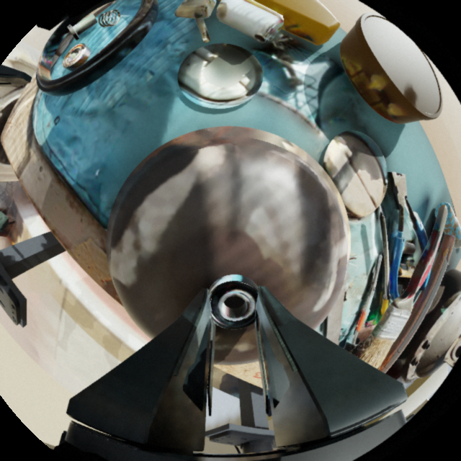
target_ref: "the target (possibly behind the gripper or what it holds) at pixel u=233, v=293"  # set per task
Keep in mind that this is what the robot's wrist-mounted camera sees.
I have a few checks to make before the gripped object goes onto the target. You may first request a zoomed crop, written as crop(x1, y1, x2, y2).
crop(120, 180, 340, 400)
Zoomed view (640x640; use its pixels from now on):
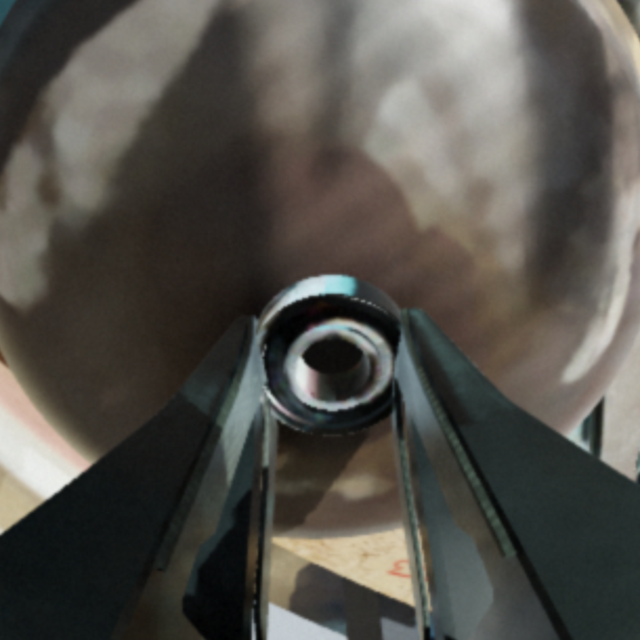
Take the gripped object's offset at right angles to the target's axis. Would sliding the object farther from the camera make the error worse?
Yes
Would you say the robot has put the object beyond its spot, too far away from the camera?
Yes
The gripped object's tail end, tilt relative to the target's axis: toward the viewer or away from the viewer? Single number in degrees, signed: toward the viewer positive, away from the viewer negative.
5
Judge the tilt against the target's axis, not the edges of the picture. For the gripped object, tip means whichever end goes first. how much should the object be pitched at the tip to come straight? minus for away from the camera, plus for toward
+5°
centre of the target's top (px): (329, 329)
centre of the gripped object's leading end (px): (331, 345)
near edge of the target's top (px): (314, 122)
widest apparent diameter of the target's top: 400 px
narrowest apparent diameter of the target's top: 348 px
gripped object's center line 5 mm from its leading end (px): (332, 359)
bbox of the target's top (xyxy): [126, 124, 526, 473]
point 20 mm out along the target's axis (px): (334, 394)
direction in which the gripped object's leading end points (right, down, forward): [-0.01, -0.14, 0.99]
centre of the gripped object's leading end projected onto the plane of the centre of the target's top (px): (330, 335)
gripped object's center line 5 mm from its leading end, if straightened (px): (332, 361)
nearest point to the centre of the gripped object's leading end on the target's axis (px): (330, 339)
